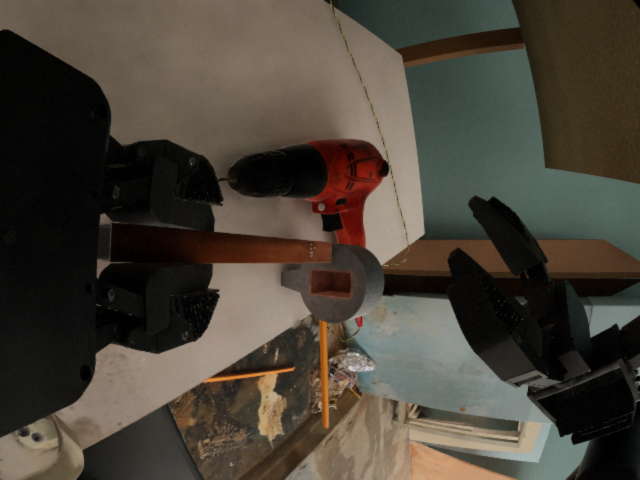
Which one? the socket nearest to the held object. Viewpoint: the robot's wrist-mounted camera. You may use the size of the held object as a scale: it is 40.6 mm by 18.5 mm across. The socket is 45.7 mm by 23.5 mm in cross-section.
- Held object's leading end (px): x=313, y=252
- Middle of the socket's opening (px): x=330, y=283
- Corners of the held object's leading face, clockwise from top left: x=296, y=242, x=332, y=242, x=331, y=262, x=296, y=261
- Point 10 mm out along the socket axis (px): x=324, y=284
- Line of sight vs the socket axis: 34 deg
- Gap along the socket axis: 16.5 mm
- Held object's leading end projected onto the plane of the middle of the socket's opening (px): x=323, y=252
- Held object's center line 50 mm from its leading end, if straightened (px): x=276, y=250
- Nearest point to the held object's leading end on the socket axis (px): x=320, y=284

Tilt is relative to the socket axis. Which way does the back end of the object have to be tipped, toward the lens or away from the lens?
Away from the lens

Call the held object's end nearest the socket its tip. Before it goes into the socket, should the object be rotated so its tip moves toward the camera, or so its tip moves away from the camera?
It should be rotated so its tip moves toward the camera.

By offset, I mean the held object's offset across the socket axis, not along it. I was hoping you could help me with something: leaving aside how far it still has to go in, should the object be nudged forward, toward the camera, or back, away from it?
forward

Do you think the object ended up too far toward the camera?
No

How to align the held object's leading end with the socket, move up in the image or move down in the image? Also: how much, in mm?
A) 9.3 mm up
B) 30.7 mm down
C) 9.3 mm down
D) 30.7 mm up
B

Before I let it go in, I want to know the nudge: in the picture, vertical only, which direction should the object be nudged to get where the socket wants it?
Down

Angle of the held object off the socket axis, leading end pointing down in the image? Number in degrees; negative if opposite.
0
